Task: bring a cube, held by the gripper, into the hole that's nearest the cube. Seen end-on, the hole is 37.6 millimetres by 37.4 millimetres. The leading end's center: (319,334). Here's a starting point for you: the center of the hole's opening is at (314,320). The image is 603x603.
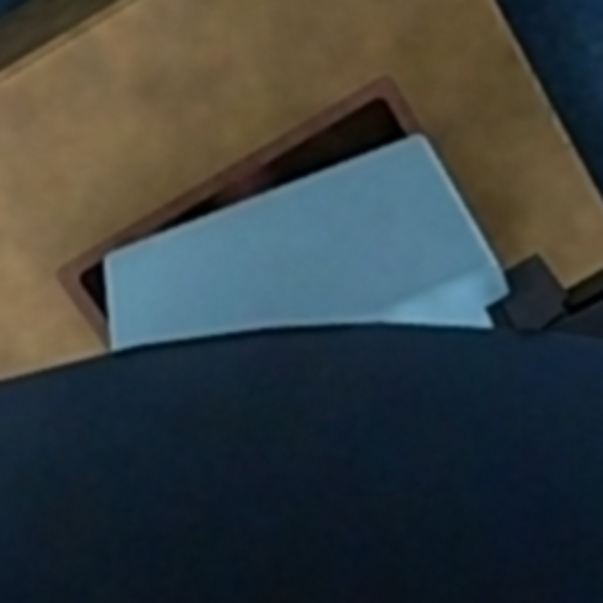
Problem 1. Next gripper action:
Roll the cube 10° counterclockwise, as seen from its rear end. Then push it straight in.
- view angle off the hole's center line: 26°
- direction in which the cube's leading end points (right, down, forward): [-0.16, -0.39, 0.91]
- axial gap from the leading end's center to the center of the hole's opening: 4 mm
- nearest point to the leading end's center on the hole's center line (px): (320,334)
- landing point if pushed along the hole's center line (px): (313,319)
